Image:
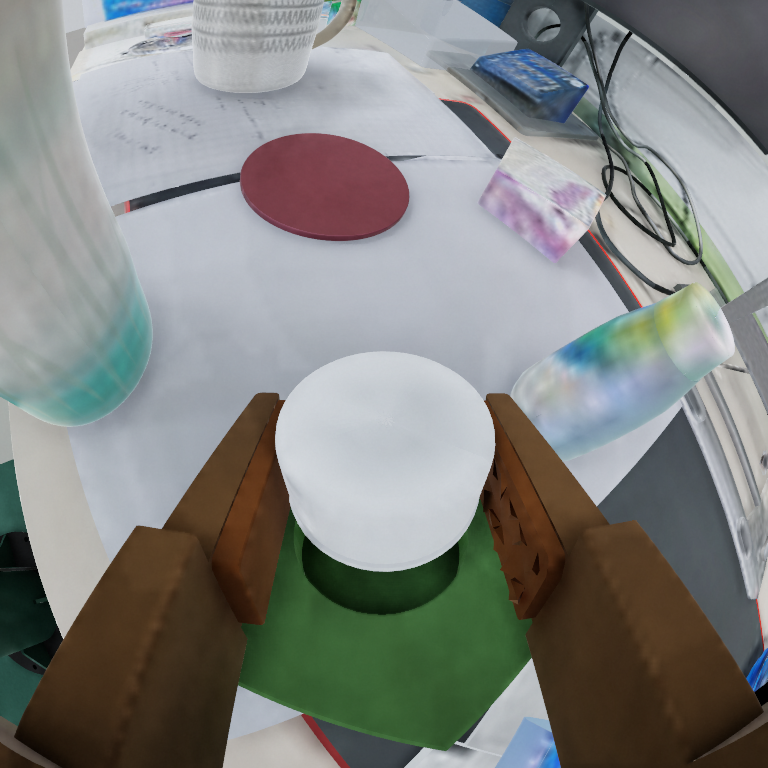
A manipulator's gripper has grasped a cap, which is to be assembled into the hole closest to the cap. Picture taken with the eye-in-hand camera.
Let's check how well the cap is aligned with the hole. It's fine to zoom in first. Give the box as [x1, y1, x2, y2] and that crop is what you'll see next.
[240, 330, 610, 700]
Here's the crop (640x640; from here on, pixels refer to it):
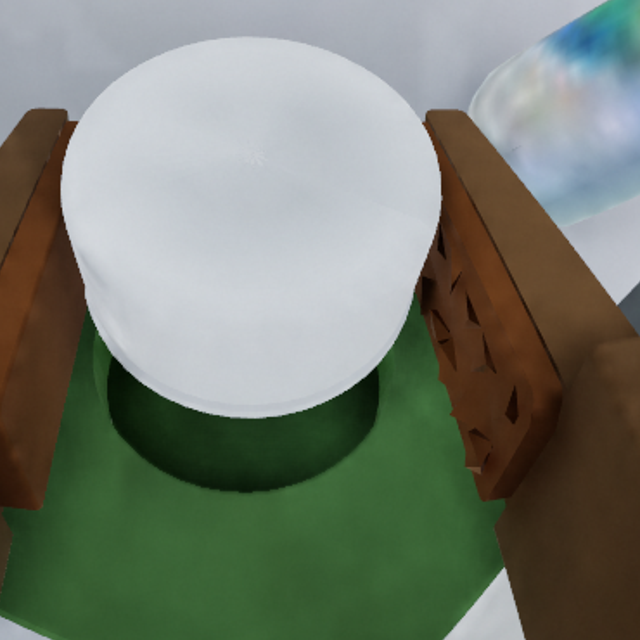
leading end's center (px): [248, 264]
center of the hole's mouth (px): [243, 347]
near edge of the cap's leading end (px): [247, 420]
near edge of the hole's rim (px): [241, 492]
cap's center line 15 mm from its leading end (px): [252, 162]
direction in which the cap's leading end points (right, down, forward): [-0.02, 0.71, 0.70]
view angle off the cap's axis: 31°
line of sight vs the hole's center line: 26°
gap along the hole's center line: 16.3 mm
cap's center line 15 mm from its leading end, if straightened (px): [250, 155]
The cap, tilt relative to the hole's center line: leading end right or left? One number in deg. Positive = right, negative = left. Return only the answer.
0
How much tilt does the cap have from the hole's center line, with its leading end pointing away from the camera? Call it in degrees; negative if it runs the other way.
3
